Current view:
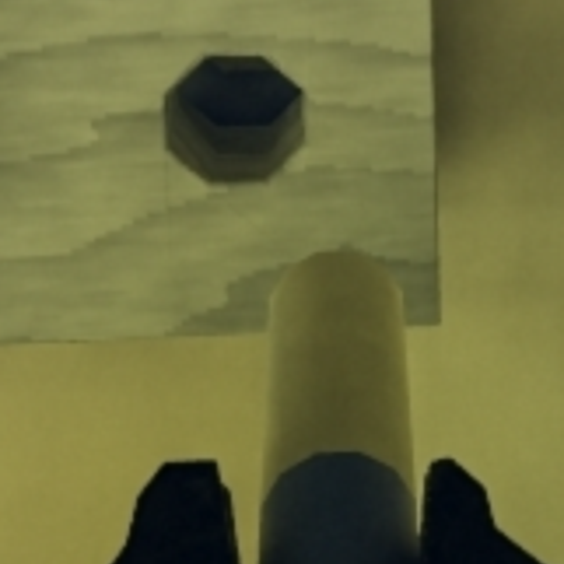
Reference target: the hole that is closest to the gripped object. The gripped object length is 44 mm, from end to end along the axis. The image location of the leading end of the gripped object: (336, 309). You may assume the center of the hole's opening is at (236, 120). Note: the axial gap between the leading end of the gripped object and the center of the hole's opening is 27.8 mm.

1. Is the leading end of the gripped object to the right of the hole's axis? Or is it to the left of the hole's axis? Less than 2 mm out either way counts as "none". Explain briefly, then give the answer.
Leading end at (336, 309), hole at (236, 120)
Gap along the axis ≈ 27.8 mm
Pushed straight in, it lands at (336, 144)
Its miss has a component of 102.0 px to the right
Scale that way ≈ 13.29 px/mm
Offset = 102.0 / 13.29 = 7.7 mm
Answer: right
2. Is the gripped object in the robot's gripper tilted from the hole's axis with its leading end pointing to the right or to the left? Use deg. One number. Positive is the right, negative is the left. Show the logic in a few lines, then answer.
Leading end at (336, 309)
30 mm back along its center line: (339, 550)
If it were straight, that would be at (335, 556)
The difference has a component of 3.3 px to the right
At about 18.26 px/mm, that's 3.3 / 18.26 = 0.2 mm
Its rear end leans asin(0.2 / 30) = 0° that way
Answer: 0
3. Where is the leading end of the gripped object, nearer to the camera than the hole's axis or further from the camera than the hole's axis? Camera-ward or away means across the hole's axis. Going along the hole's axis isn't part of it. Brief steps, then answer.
Leading end at (336, 309), hole at (236, 120)
Gap along the axis ≈ 27.8 mm
Pushed straight in, it lands at (336, 144)
Its miss has a component of 19.7 px further from the camera
Scale that way ≈ 12.27 px/mm
Offset = 19.7 / 12.27 = 1.6 mm
Answer: further
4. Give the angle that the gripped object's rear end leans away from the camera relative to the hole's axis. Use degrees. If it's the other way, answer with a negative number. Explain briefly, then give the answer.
Leading end at (336, 309)
30 mm back along its center line: (339, 550)
If it were straight, that would be at (335, 556)
The difference has a component of 6.5 px nearer to the camera
At about 16.03 px/mm, that's 6.5 / 16.03 = 0.4 mm
Its rear end leans asin(0.4 / 30) = 1° that way, so its leading end points further from the camera
Answer: -1
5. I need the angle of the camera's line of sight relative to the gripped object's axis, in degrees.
26°
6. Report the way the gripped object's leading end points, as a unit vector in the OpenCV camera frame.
[-0.07, -0.29, 0.95]
